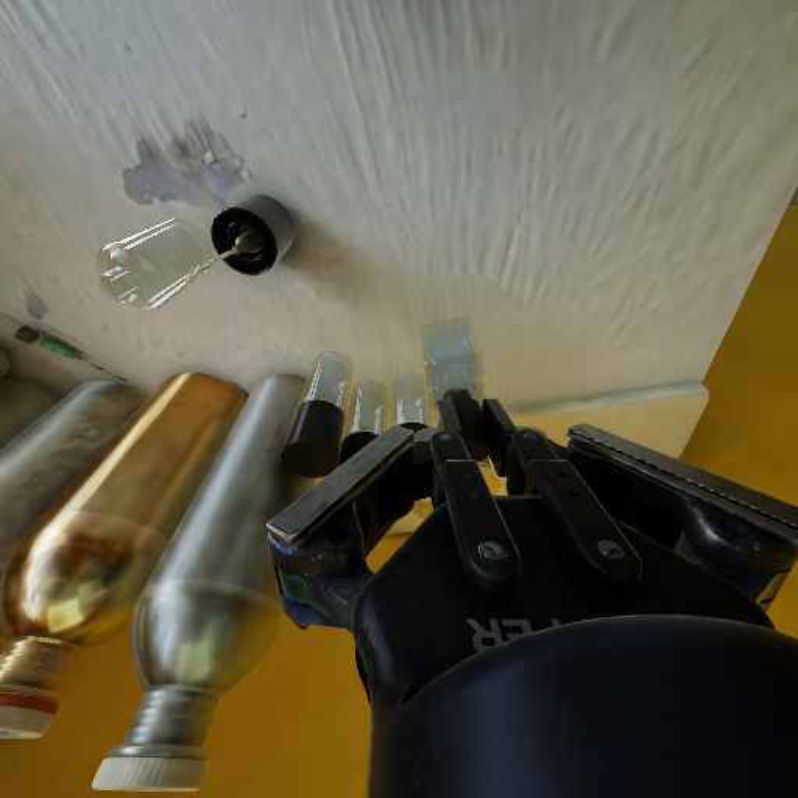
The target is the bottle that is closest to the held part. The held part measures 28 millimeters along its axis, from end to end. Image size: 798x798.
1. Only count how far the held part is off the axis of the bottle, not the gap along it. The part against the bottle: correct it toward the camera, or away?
toward the camera
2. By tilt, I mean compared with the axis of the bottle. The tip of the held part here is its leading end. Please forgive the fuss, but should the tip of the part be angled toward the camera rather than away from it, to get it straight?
No
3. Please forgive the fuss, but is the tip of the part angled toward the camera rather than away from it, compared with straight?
Yes
